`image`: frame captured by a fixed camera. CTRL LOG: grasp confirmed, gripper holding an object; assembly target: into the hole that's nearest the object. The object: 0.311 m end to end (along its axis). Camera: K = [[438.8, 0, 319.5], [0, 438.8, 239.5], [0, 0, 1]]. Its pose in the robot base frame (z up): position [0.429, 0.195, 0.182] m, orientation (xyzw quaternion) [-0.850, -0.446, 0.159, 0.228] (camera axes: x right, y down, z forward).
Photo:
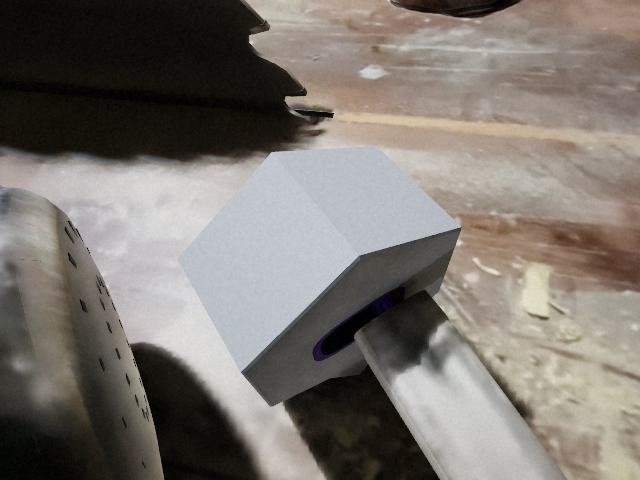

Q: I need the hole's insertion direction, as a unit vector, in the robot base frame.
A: [-1.00, 0.00, 0.00]
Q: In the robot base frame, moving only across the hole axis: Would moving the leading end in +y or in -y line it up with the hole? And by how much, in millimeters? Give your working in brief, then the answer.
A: Move right ≈ -8.7 mm, along [0.00, 0.96, 0.26]
Move away from the camera ≈ -0.1 mm, along [0.00, 0.26, -0.96]
y: -8.7 × 0.96 + -0.1 × 0.26 = -8.4 mm
=> 8.4 mm -y
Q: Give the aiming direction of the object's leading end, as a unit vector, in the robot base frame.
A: [-0.99, 0.04, 0.15]
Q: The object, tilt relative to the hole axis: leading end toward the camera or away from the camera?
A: Toward
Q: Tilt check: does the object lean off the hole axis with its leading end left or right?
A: Right
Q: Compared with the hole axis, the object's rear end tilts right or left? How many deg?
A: 4° left
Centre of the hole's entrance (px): (360, 324)
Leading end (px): (388, 312)
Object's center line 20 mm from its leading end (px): (429, 371)
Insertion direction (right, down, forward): [-0.55, -0.69, 0.48]
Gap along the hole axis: 2.3 mm
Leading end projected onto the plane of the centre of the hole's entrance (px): (383, 306)
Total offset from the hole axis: 8.7 mm
